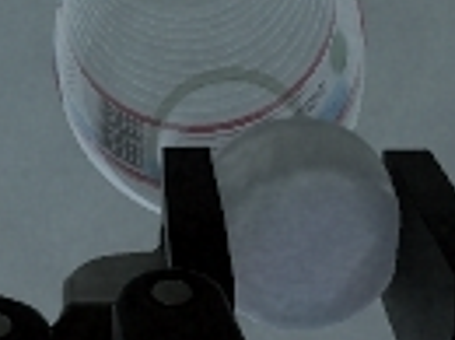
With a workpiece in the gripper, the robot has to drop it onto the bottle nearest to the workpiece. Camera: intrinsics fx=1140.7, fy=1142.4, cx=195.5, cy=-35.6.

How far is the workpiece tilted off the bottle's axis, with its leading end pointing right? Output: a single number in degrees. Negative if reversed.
1
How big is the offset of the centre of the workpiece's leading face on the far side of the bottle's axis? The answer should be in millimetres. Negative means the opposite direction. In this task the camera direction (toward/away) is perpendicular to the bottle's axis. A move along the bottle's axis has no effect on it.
-0.6
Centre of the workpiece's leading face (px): (294, 204)
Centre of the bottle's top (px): (235, 175)
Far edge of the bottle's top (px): (252, 238)
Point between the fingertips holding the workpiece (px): (291, 209)
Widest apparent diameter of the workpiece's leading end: 196 px
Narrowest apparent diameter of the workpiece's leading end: 173 px
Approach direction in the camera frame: [-0.06, -0.27, 0.96]
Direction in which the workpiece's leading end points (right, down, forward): [-0.05, -0.30, 0.95]
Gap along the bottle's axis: 14.6 mm
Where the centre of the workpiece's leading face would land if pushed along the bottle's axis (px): (280, 161)
